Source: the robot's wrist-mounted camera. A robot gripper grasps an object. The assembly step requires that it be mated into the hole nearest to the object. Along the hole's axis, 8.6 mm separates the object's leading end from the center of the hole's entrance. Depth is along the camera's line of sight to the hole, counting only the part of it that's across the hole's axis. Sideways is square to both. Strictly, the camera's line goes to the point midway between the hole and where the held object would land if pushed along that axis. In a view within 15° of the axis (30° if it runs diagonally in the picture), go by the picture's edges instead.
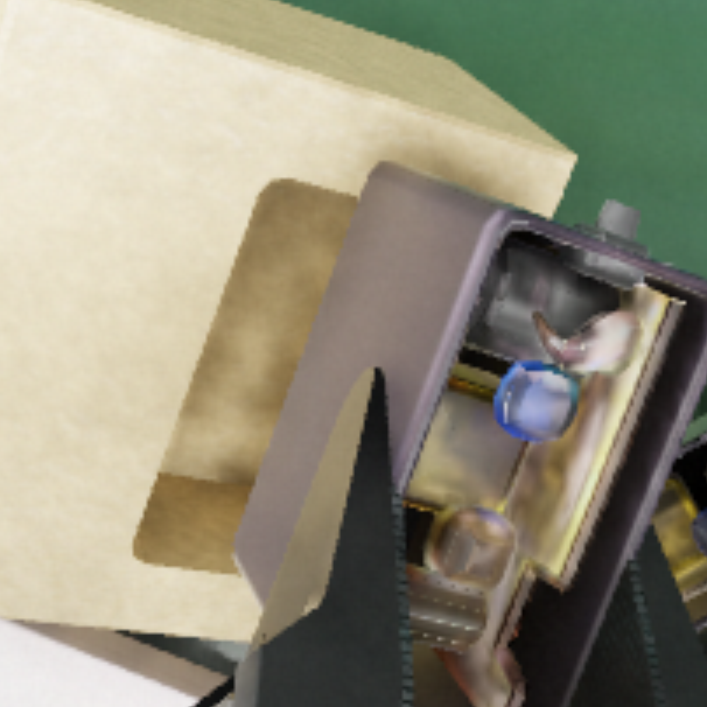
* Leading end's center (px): (399, 389)
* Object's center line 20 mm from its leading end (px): (456, 439)
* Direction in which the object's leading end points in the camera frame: [-0.33, -0.23, 0.92]
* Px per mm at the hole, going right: 8.3
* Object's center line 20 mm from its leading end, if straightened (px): (463, 478)
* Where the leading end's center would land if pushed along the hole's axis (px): (375, 357)

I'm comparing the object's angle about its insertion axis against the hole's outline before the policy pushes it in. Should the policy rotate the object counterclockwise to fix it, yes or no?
Yes.

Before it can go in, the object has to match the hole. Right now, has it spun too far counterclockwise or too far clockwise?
clockwise

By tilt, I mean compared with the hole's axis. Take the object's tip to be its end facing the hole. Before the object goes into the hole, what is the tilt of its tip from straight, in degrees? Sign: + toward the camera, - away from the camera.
-13°

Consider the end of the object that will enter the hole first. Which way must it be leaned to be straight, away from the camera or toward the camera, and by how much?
Toward the camera, 13°
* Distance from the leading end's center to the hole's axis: 10 mm
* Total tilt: 13°
